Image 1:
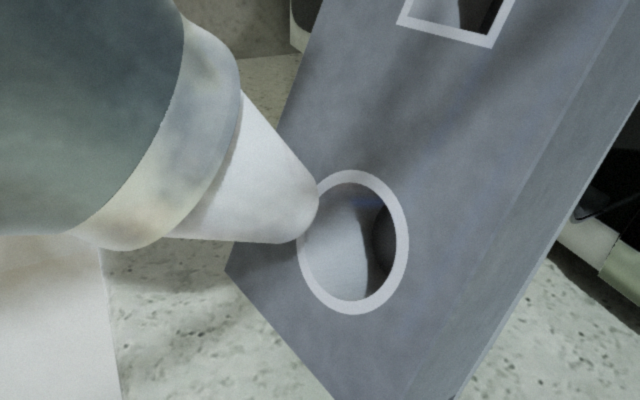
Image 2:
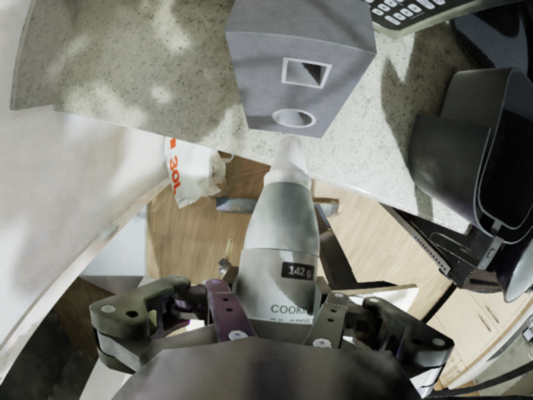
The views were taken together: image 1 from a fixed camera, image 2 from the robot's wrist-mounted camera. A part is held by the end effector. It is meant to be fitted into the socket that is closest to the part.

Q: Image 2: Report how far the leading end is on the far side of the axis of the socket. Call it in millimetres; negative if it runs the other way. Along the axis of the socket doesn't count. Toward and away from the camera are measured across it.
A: -8.9

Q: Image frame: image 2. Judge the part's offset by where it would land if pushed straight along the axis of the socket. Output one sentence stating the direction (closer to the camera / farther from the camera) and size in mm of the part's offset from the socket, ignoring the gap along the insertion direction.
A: The part is 8.9 mm closer to the camera.

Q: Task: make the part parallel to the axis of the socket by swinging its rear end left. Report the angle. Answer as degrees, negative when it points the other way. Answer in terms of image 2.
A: 1

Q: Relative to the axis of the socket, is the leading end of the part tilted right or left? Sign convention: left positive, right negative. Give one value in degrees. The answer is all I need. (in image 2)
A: 1

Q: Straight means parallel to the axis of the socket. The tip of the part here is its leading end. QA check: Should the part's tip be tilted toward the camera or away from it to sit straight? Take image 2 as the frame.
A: The tip should be tilted 17° toward the camera.

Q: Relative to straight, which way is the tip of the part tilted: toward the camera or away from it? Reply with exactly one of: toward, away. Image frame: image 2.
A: away

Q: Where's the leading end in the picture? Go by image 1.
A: (292, 208)

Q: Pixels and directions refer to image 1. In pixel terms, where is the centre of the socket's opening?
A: (345, 241)

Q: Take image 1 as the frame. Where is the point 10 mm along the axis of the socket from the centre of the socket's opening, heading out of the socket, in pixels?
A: (321, 241)

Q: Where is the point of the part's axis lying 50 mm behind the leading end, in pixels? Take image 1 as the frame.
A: (76, 99)

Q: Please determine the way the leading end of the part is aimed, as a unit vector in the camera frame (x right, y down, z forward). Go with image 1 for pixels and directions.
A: [0.53, 0.31, 0.79]

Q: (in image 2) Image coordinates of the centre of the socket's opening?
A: (294, 118)

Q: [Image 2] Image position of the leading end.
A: (291, 140)

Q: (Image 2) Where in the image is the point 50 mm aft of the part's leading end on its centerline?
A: (286, 195)

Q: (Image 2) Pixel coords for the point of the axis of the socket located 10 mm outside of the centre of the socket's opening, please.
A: (292, 128)

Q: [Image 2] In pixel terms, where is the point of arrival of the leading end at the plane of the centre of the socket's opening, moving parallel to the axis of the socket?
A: (294, 114)

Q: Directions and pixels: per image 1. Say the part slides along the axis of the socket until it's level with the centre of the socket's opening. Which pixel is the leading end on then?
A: (356, 212)

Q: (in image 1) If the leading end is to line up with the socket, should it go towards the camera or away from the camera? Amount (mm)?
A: away, 3.7 mm

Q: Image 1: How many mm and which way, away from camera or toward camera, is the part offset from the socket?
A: 3.7 mm toward the camera.
